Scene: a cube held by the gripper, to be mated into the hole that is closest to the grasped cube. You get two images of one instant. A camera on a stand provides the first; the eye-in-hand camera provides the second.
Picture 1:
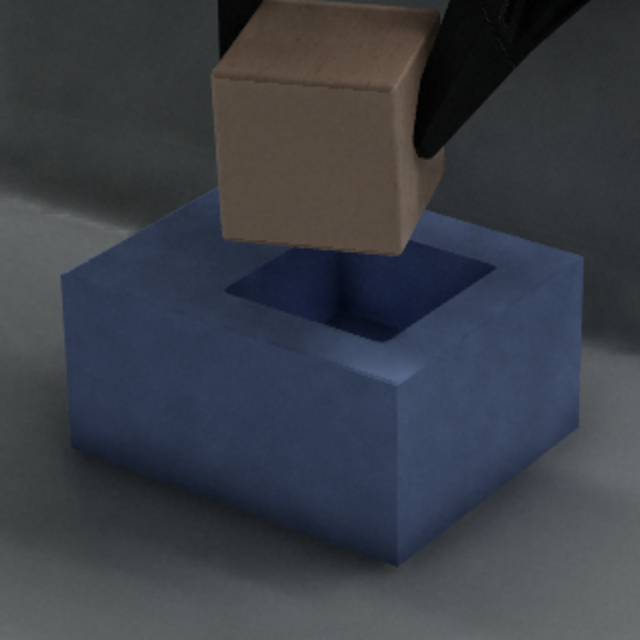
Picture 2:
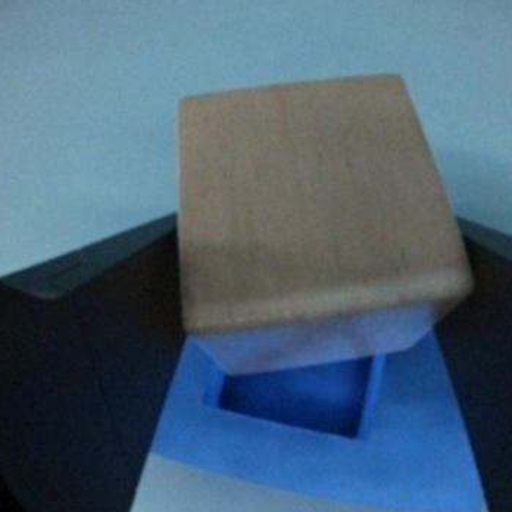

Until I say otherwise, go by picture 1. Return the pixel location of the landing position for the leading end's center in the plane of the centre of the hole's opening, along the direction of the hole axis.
[337, 300]
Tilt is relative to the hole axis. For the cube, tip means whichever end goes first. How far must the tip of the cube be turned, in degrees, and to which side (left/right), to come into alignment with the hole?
2 degrees, left
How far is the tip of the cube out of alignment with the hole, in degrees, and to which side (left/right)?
2 degrees, right
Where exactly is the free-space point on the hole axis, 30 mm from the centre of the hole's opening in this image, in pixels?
[360, 171]
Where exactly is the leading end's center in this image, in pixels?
[335, 207]
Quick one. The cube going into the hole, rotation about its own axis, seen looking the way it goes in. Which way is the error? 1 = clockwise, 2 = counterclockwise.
2
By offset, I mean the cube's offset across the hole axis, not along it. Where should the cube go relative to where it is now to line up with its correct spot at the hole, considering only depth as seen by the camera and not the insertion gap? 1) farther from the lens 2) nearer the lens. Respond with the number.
1
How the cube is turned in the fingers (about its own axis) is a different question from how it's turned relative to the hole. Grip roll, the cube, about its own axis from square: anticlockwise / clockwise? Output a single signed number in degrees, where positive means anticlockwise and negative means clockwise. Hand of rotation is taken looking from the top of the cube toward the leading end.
+9
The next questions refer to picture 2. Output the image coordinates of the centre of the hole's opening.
[302, 343]
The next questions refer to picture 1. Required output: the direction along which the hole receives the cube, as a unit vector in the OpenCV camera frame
[-0.02, 0.88, 0.47]
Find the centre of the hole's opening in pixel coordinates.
[361, 278]
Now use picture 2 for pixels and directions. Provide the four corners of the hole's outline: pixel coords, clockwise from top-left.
[242, 248], [397, 278], [367, 443], [200, 406]
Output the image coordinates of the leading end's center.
[306, 274]
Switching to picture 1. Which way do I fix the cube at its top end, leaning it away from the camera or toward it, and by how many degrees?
Away from the camera, 2°
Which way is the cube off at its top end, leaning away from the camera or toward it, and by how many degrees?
Toward the camera, 2°
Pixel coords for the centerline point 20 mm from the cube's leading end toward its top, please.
[332, 134]
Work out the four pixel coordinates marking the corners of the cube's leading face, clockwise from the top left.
[274, 158], [446, 173], [401, 259], [220, 242]
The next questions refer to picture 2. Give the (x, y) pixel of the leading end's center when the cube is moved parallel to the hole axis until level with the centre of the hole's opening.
[305, 300]
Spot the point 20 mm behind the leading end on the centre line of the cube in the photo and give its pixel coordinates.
[308, 241]
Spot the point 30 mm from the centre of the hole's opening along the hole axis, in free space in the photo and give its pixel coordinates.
[302, 323]
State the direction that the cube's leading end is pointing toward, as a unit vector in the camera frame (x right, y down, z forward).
[0.05, 0.44, 0.90]
